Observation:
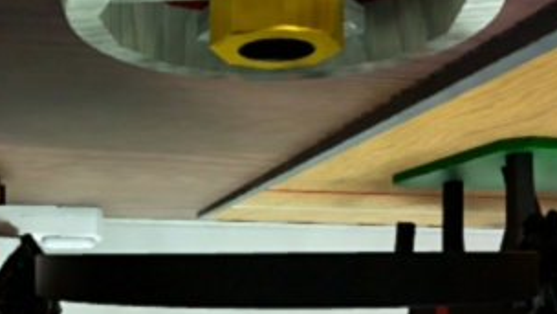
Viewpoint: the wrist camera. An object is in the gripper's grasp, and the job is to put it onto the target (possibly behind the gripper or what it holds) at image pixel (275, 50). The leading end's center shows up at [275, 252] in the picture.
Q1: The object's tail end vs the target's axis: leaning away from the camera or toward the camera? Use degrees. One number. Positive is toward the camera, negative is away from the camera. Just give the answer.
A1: -3

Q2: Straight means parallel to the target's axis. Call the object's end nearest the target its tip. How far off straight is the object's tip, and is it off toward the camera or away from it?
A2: 3°, toward the camera

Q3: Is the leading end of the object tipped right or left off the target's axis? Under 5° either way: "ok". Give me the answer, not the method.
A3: ok

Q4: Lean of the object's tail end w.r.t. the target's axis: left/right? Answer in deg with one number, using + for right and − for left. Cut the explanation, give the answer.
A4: 1

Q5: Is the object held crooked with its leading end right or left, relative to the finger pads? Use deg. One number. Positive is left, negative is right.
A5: 0

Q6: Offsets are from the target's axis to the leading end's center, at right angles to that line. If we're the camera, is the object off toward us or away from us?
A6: away from us

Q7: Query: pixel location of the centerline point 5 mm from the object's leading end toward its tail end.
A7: [275, 285]

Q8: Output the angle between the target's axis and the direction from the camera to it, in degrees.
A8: 72°

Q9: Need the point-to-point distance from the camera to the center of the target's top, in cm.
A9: 11.9 cm

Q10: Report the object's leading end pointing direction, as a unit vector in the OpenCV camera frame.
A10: [-0.01, -1.00, 0.04]

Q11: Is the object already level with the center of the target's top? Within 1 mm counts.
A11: No

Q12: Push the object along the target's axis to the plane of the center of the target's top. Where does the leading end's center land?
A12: [275, 54]

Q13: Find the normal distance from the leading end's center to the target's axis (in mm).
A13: 2.0 mm
